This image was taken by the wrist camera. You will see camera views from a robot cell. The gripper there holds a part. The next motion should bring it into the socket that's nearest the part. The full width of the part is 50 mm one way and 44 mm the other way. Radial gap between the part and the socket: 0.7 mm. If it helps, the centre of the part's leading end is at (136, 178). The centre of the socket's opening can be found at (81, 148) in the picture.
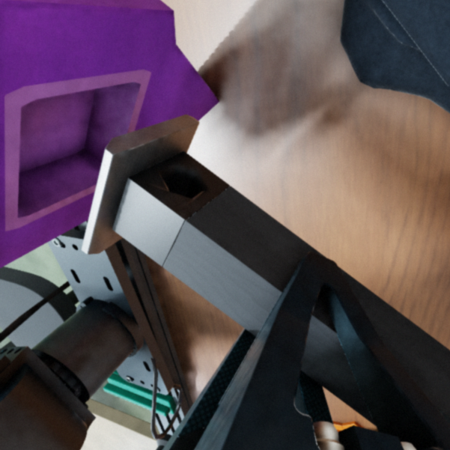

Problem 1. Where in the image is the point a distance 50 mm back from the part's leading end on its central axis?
(242, 258)
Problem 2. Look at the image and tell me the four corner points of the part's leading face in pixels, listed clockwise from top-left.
(101, 140), (191, 111), (156, 201), (77, 249)
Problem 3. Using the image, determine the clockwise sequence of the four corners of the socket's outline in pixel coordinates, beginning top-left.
(21, 102), (141, 80), (115, 175), (17, 220)
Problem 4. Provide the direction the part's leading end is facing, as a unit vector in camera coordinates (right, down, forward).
[-0.80, -0.60, -0.01]
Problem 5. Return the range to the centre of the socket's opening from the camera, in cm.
14.7 cm
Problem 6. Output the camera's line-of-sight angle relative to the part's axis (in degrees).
67°
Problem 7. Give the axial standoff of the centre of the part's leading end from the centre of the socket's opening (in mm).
22.5 mm
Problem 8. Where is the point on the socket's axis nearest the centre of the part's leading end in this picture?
(128, 186)
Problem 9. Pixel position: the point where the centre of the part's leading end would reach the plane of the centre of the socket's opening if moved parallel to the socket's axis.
(88, 141)
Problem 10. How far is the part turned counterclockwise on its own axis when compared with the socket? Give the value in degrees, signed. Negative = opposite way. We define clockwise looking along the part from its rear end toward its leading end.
-2
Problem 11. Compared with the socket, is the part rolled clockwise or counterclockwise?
Clockwise
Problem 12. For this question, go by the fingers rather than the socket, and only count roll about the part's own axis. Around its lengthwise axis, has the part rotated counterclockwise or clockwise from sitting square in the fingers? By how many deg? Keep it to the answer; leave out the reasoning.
Clockwise, 2°
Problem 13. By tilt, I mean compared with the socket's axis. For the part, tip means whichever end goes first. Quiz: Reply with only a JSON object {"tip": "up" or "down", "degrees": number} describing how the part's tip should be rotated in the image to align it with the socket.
{"tip": "up", "degrees": 2}
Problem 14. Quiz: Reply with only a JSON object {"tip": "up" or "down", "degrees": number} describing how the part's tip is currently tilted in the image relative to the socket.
{"tip": "down", "degrees": 2}
